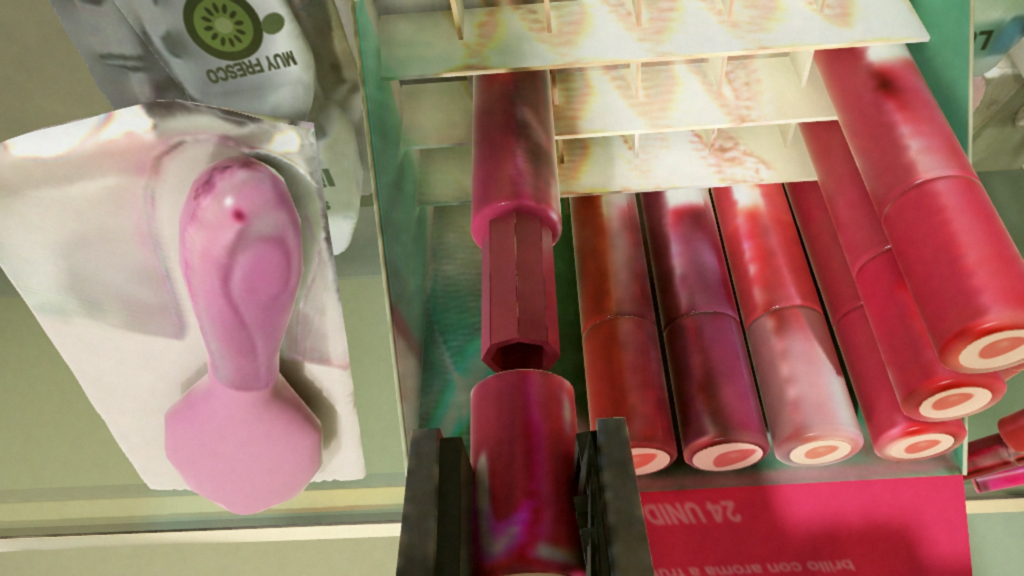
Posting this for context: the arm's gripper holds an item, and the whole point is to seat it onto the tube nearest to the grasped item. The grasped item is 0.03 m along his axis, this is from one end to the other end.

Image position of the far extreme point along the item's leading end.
(523, 415)
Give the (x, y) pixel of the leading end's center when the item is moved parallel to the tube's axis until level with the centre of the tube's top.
(521, 368)
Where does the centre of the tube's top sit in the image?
(520, 358)
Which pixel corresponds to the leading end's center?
(522, 393)
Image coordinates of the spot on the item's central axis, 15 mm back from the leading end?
(525, 481)
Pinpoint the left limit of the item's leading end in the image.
(470, 394)
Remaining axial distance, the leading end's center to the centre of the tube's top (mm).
4.6 mm
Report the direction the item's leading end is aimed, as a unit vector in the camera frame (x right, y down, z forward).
[-0.03, -0.81, 0.58]
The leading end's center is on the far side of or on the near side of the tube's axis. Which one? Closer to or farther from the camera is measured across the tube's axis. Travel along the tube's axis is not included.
far side
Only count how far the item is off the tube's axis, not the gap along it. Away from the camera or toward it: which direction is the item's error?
Away from the camera.
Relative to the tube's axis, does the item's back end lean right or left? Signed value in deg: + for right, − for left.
0.4
